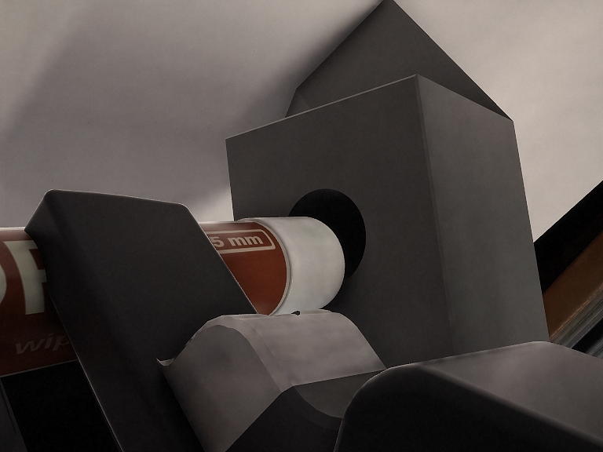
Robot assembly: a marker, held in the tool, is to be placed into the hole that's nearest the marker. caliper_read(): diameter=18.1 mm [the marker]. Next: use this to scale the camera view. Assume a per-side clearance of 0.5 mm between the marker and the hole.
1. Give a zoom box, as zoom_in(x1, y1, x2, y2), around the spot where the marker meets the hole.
zoom_in(160, 150, 430, 420)
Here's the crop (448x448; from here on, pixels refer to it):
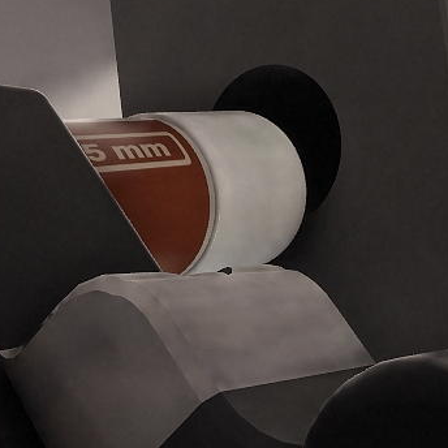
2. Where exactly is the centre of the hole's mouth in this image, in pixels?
(270,146)
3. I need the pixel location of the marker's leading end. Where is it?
(240,189)
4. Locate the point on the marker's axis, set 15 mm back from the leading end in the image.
(160,199)
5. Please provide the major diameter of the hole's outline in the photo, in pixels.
165 px
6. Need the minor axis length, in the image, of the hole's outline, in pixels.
136 px
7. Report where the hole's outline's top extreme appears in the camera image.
(272,64)
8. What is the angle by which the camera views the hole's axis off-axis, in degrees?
34 degrees
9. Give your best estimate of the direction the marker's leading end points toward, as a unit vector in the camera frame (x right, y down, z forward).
[0.56, -0.02, 0.82]
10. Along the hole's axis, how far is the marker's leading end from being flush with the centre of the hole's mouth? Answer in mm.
2.3 mm
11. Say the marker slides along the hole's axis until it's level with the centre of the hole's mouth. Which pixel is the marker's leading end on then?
(252,189)
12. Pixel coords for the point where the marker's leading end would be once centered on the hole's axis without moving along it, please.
(258,145)
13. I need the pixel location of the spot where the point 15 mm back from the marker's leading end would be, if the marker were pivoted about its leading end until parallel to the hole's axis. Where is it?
(157,188)
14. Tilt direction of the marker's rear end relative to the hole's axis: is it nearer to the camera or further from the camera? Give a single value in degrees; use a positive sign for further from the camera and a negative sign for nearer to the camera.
-1
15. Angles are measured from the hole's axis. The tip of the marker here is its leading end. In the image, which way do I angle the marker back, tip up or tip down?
Tip down
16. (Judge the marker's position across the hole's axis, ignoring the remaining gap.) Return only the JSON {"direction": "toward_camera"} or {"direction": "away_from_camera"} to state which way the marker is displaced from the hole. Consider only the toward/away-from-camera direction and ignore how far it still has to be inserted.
{"direction": "away_from_camera"}
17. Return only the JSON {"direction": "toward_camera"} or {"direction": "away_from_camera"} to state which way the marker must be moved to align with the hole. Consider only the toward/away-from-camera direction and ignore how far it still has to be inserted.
{"direction": "toward_camera"}
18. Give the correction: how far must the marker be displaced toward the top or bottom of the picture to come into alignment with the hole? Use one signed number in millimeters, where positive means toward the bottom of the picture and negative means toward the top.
-5.0 mm
